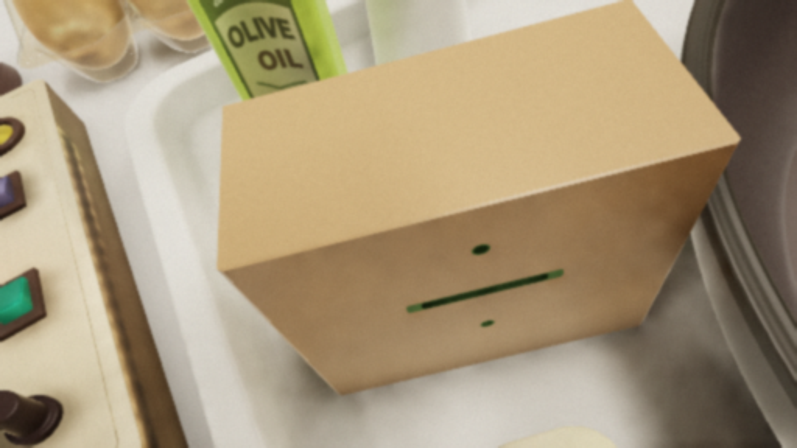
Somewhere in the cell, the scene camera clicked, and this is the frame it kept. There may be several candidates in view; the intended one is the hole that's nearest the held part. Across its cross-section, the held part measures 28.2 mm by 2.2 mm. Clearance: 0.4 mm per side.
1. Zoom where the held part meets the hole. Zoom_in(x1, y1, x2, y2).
zoom_in(390, 178, 660, 448)
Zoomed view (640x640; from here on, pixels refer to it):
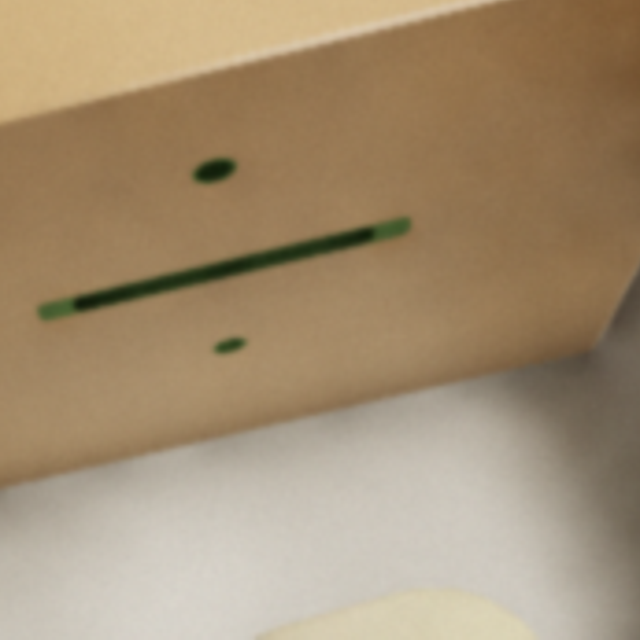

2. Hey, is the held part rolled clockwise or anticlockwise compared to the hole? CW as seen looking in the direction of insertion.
anticlockwise

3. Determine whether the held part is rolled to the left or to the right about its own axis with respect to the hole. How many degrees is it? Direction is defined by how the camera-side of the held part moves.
left, 11°

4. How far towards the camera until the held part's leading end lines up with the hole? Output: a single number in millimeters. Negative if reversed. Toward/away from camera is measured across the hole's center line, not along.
+2.4

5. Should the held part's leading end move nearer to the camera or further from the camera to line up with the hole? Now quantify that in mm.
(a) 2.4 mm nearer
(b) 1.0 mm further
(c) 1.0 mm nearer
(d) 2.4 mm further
a

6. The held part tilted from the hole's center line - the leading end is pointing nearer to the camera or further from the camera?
further

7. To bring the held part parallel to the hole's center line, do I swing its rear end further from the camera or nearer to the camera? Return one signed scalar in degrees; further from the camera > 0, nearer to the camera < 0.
+7

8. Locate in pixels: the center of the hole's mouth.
(223, 269)

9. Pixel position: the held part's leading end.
(341, 610)

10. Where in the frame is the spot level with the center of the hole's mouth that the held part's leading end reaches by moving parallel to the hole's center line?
(236, 277)
